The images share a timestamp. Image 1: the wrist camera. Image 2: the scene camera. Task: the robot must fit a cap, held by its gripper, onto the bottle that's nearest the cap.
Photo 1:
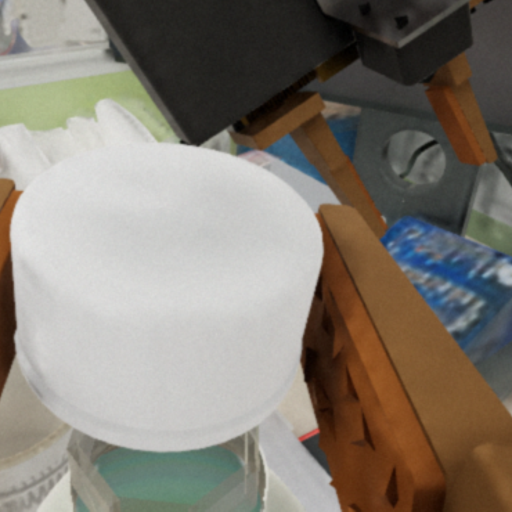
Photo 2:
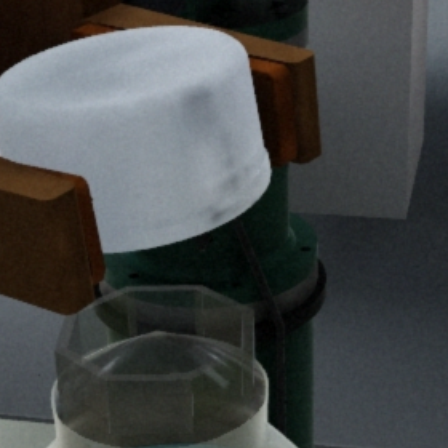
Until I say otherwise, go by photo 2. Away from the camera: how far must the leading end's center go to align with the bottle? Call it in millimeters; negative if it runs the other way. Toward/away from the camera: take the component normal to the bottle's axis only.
-1.4

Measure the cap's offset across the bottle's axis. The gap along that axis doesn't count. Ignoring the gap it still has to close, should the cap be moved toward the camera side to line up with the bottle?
Yes

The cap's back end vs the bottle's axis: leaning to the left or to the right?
left

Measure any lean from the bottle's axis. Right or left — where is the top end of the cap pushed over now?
It is pushed over to the left.

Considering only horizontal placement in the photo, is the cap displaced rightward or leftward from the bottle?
It's displaced leftward.
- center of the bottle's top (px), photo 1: [165, 425]
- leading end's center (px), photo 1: [157, 328]
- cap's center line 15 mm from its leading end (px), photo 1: [168, 215]
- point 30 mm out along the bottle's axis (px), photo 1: [158, 220]
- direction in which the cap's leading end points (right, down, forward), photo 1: [-0.07, 0.83, 0.55]
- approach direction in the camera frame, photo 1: [0.03, 0.88, 0.48]
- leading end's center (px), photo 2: [142, 194]
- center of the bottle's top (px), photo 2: [157, 329]
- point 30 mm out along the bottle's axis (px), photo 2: [143, 93]
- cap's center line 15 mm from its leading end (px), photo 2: [118, 73]
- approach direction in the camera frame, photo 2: [0.02, 0.91, 0.41]
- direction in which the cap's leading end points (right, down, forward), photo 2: [0.14, 0.89, 0.43]
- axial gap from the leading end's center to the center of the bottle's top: 17.2 mm
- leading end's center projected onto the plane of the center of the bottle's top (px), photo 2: [150, 324]
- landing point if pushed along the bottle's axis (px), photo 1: [161, 435]

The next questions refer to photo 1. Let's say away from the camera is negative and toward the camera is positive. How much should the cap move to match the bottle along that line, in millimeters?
-1.5 mm

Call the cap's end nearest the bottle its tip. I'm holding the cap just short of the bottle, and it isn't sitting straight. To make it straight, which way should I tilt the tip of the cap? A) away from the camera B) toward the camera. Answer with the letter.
B

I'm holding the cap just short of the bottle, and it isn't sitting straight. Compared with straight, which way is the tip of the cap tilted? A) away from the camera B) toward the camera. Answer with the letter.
A
